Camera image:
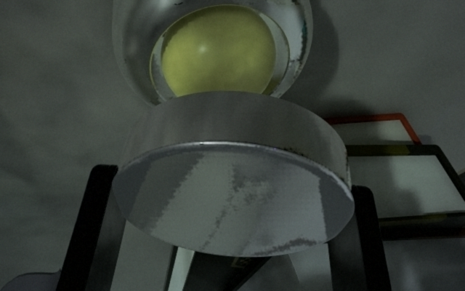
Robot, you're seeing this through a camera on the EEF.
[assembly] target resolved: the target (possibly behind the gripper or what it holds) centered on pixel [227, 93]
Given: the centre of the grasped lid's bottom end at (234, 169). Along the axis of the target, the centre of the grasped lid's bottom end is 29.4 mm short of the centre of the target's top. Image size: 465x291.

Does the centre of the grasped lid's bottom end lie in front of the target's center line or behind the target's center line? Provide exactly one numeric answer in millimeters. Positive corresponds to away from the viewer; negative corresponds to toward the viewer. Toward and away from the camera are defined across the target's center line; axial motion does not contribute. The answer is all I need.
1.6

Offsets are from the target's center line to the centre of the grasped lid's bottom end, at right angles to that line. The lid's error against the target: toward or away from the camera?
Away

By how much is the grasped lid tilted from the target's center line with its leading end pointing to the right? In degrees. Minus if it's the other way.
14

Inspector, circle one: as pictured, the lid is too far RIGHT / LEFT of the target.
Left
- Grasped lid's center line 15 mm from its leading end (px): (230, 216)
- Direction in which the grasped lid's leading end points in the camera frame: [0.07, -0.80, 0.60]
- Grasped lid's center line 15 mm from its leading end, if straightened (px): (244, 215)
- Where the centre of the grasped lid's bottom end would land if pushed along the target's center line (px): (219, 98)
